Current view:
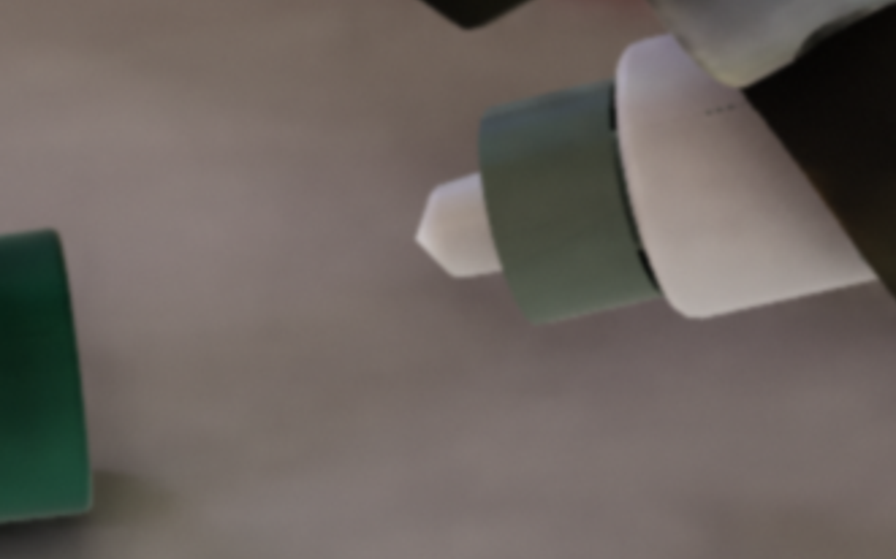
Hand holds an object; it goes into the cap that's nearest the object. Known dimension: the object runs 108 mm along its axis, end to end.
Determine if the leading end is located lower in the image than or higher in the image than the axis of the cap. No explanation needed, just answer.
higher
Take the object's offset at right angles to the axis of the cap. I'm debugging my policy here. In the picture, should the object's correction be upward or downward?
Downward
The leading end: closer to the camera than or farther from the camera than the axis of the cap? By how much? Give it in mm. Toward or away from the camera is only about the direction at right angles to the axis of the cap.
Can't tell exactly from this view: probably between 3 mm closer and 20 mm farther. I'd look again from closer, or from another side.
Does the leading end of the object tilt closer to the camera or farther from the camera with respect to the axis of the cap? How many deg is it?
farther, 20.4 deg
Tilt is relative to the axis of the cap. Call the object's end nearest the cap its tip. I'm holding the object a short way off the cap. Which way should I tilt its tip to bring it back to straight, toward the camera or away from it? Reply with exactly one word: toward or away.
toward
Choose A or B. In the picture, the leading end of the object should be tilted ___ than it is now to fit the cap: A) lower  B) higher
B
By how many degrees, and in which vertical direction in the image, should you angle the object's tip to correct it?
5.8° up
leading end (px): (415, 239)
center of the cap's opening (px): (75, 369)
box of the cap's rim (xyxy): [58, 239, 91, 499]
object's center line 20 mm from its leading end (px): (715, 169)
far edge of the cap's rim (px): (71, 368)
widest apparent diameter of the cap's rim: 262 px
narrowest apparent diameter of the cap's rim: 9 px
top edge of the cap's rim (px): (59, 238)
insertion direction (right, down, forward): [-0.99, 0.12, -0.01]
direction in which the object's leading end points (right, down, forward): [-0.92, 0.20, 0.34]
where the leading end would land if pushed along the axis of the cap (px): (64, 281)
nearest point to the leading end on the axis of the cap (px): (425, 327)
